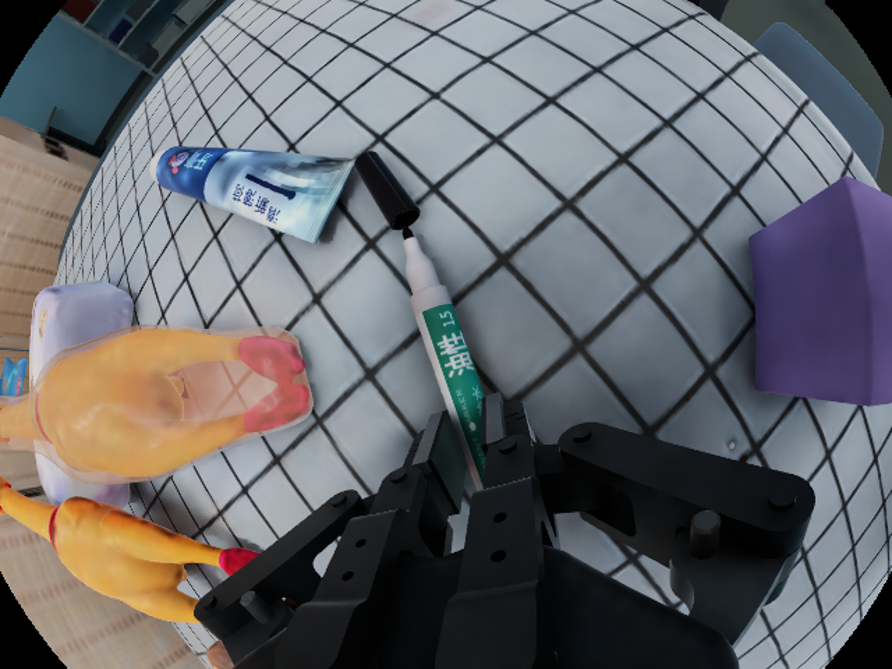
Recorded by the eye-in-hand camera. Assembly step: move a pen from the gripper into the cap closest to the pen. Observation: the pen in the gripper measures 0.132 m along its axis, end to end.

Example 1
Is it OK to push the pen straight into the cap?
Not yet. Swing the pen's back end 12° right, pivoting on its leading end. Move the pen 2.0 mm right and 2.2 mm away from the camera. Then slide it straight in.
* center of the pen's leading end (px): (404, 226)
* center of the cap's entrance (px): (405, 219)
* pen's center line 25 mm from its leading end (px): (423, 278)
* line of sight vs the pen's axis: 62°
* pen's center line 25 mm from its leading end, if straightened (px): (434, 272)
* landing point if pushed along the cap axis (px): (400, 219)
